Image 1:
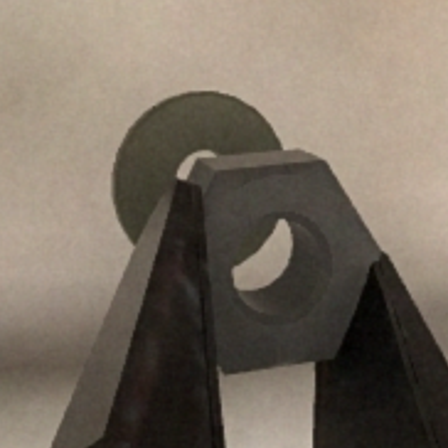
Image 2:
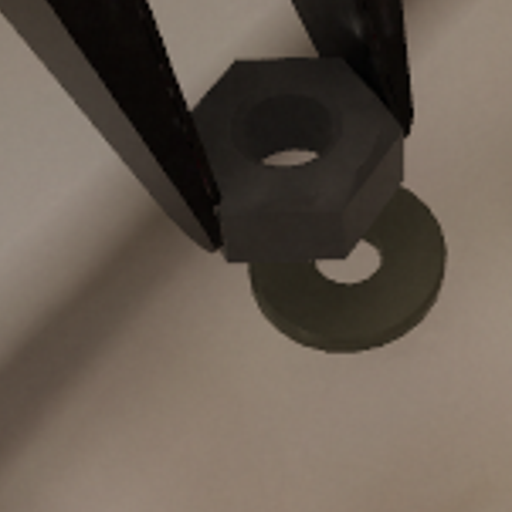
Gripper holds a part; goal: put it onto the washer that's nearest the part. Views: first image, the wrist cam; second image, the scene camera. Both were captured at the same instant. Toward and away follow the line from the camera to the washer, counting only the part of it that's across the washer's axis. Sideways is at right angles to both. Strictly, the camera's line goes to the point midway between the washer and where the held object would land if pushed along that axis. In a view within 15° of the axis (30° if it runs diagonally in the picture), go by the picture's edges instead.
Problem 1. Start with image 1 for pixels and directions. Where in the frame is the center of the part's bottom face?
(249, 244)
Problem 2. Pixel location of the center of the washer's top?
(205, 182)
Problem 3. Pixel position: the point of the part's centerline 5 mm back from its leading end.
(267, 259)
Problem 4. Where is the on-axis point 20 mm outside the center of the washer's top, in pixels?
(289, 201)
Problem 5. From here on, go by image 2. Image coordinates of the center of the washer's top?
(348, 253)
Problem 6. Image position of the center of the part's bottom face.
(292, 188)
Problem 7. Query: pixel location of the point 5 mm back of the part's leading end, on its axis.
(289, 149)
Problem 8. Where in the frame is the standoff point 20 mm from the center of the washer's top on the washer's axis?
(351, 120)
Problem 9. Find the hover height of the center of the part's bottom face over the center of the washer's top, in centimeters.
0.79 cm
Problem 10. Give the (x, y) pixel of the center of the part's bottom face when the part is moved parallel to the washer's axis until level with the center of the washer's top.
(294, 238)
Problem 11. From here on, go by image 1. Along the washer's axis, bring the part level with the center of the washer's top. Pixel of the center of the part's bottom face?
(219, 233)
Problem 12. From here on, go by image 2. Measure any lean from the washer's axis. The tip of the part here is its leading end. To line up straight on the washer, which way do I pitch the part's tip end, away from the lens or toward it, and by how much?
Away from the lens, 6°
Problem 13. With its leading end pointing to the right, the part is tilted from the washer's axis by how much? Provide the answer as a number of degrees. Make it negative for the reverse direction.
2
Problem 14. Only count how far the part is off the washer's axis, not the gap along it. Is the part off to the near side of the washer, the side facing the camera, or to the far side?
far
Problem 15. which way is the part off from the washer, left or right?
left
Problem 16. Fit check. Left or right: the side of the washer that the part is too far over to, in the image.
Left
